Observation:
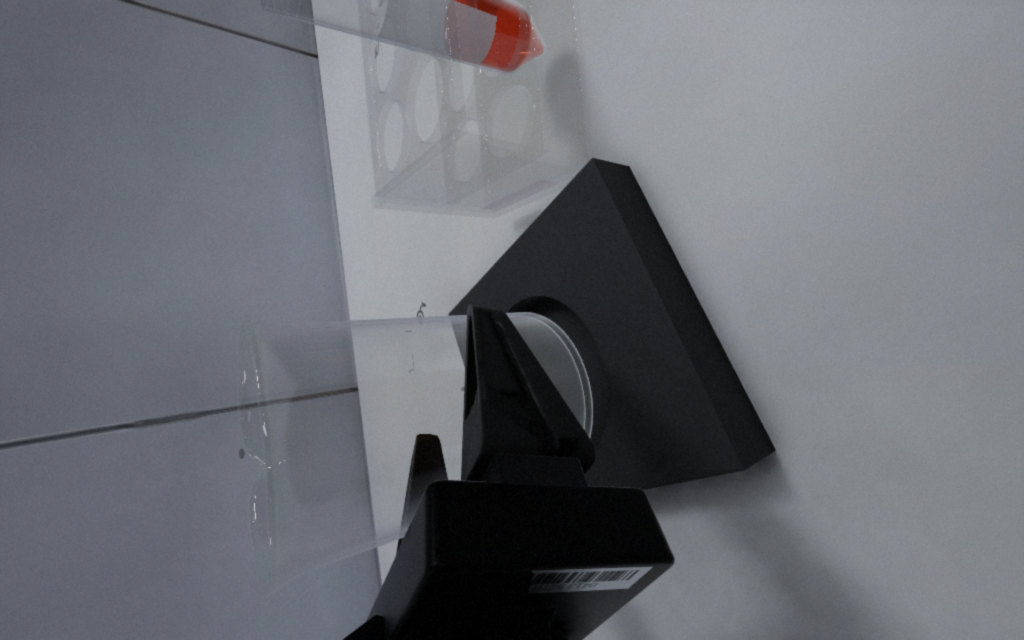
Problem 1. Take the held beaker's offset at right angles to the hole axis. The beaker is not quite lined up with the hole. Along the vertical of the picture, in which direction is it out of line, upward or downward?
Downward
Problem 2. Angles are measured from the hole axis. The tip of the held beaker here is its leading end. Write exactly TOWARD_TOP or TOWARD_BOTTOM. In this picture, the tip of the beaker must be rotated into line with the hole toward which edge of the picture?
TOWARD_TOP
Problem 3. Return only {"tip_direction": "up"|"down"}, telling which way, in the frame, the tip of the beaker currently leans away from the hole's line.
{"tip_direction": "down"}
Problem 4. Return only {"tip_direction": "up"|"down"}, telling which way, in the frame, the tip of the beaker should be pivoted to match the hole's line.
{"tip_direction": "up"}
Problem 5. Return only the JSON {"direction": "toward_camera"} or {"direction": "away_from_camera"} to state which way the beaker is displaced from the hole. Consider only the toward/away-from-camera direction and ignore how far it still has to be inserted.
{"direction": "toward_camera"}
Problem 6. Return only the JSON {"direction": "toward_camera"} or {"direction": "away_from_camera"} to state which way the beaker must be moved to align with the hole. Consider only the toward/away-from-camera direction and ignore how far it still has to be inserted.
{"direction": "away_from_camera"}
